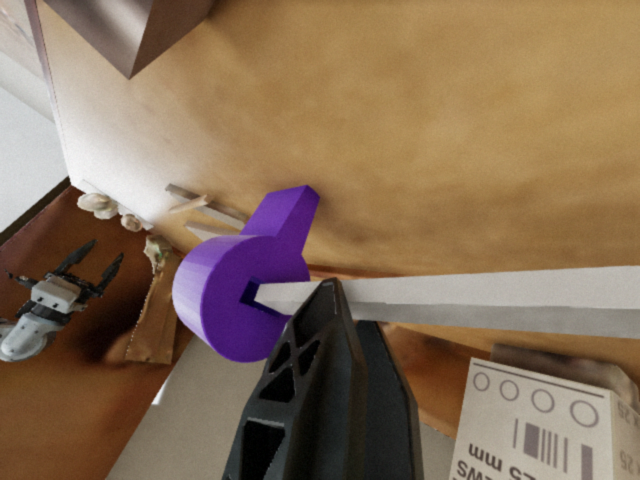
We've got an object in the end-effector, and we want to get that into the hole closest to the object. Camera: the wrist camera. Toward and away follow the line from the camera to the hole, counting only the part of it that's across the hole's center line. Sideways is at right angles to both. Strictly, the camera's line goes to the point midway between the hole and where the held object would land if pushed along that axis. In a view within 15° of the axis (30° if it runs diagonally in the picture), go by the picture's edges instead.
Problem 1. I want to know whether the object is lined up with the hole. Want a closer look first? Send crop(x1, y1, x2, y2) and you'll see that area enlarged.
crop(200, 220, 440, 460)
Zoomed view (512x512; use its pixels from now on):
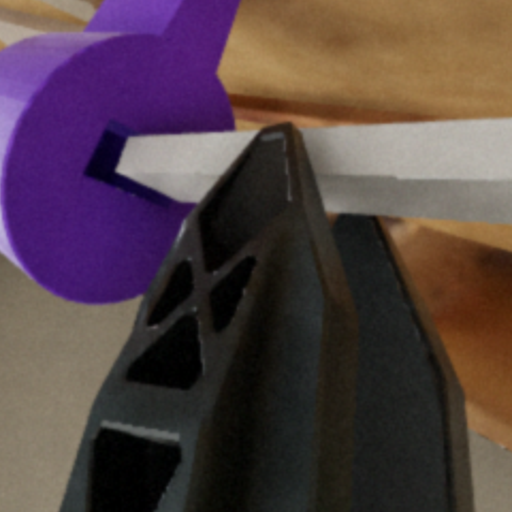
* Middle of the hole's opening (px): [140, 165]
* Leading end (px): [154, 170]
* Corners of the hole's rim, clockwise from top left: [110, 117], [190, 158], [168, 209], [82, 174]
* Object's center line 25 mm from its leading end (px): [237, 172]
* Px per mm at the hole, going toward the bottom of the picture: 4.5
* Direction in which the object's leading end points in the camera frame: [-0.76, 0.14, 0.63]
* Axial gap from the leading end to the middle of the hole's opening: 5.1 mm
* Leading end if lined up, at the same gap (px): [153, 170]
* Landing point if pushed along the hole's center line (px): [142, 166]
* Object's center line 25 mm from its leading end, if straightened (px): [229, 196]

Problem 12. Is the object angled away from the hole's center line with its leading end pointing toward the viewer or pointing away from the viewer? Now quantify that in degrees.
1° toward

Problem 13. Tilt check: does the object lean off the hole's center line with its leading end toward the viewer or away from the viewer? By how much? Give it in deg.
1° toward

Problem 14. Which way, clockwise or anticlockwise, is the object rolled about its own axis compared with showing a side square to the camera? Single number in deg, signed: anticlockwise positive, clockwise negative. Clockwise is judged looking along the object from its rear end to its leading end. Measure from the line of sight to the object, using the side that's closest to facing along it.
-19

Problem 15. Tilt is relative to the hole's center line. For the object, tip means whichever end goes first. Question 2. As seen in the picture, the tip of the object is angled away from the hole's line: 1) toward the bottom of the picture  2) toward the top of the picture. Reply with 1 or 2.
1

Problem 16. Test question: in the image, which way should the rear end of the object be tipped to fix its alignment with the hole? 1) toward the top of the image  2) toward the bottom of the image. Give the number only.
2

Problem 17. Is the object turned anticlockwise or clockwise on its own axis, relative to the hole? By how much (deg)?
1° clockwise

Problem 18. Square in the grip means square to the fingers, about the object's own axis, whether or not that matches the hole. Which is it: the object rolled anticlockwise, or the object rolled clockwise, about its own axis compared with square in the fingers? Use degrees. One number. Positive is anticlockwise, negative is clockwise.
7
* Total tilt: 11°
